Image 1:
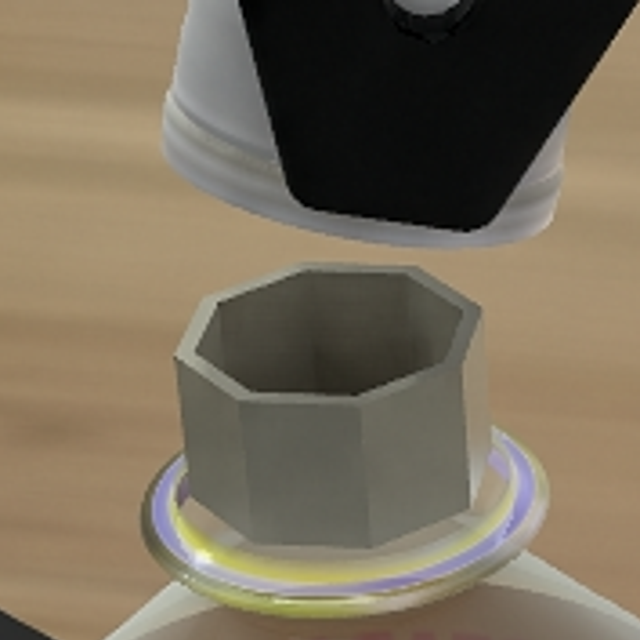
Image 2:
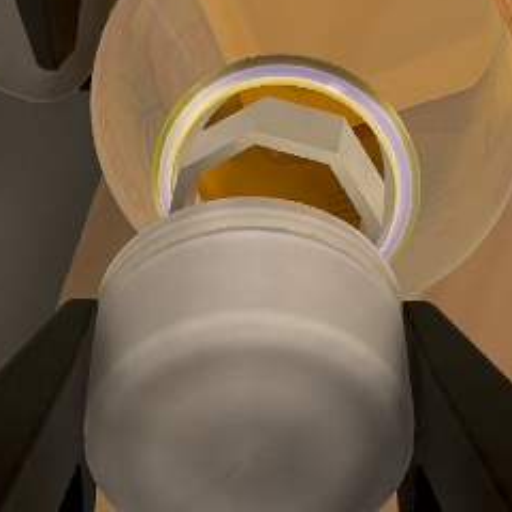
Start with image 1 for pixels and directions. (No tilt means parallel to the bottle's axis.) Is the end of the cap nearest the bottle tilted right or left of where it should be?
left
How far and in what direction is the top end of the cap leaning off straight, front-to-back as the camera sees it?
8° away from the camera
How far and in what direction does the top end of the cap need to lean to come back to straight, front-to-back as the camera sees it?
8° toward the camera
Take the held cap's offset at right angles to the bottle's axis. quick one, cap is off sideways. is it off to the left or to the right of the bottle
to the right
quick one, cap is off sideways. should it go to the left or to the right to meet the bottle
to the left
